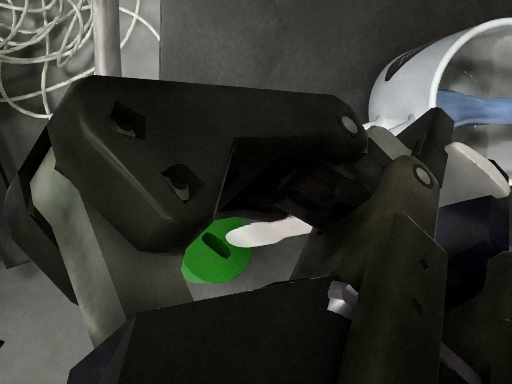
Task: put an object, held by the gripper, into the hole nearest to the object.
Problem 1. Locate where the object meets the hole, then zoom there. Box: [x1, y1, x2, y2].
[160, 190, 260, 290]
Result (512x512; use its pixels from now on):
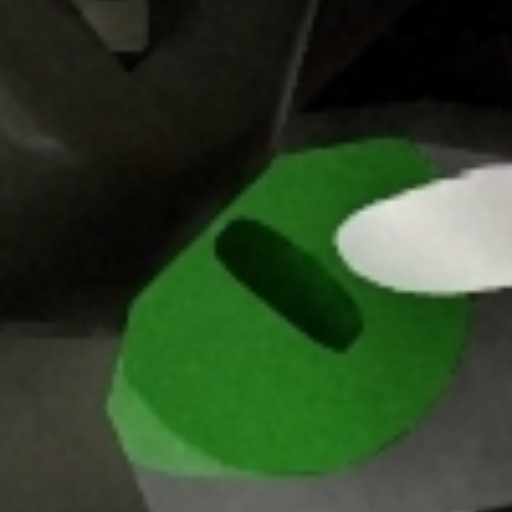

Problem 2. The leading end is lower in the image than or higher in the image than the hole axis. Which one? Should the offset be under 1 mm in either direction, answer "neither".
neither

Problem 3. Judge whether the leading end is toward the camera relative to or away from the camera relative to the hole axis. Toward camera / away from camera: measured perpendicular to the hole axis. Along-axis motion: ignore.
Away

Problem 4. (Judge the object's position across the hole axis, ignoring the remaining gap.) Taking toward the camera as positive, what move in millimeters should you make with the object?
7.5 mm

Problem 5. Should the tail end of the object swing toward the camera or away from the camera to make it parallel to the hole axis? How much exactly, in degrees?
0 degrees

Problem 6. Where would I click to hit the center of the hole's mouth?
(291,281)

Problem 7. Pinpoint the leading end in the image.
(357,263)

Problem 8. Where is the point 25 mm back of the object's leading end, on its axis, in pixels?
(419,245)

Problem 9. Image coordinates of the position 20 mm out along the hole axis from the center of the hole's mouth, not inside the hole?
(336,269)

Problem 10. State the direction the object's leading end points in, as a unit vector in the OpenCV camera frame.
[-0.31, 0.16, 0.94]

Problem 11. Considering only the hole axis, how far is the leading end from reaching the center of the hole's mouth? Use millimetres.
Unclear when looking along the axis: probably 0 to 6 mm. A side view would help.

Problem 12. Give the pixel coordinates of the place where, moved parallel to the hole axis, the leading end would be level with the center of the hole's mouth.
(352,265)

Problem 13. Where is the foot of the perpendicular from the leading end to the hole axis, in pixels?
(296,280)

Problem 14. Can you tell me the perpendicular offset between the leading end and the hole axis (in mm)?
7.5 mm
